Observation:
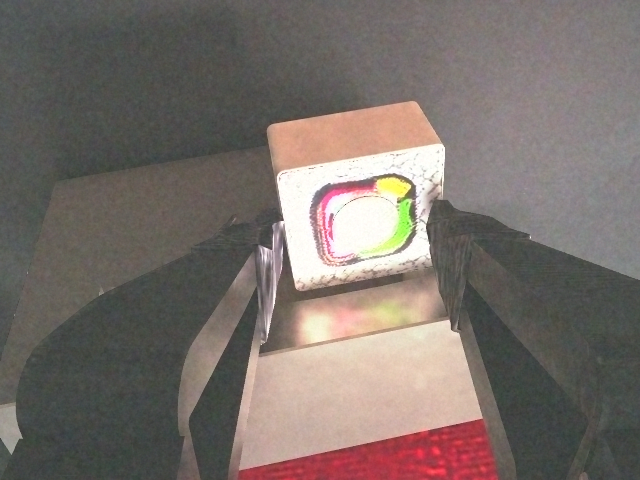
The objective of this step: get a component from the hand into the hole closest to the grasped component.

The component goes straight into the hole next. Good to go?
Not yet. Swing the component's rear end 3.6 degrees away from the viewer, pivoting on its leading end. Shift the component 4.8 mm to the left. Then slide it straight in.
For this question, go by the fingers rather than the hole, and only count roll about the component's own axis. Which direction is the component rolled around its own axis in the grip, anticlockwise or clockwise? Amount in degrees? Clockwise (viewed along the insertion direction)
9.5 degrees anticlockwise
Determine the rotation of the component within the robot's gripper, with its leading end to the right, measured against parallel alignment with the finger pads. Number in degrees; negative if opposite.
4.2
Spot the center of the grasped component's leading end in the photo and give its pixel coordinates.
(359, 253)
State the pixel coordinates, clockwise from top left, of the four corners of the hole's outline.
(264, 250), (401, 225), (427, 277), (275, 306)
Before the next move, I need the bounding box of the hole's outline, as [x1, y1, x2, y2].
[264, 225, 427, 306]
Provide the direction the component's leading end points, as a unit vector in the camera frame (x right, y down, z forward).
[0.08, 0.76, 0.65]
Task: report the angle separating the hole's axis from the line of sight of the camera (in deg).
51.1
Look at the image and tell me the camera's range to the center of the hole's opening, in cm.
16.8 cm
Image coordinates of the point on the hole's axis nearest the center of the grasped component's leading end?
(341, 255)
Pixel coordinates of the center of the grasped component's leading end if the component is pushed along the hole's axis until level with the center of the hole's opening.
(360, 261)
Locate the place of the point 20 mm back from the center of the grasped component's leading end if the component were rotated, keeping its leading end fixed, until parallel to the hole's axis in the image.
(354, 189)
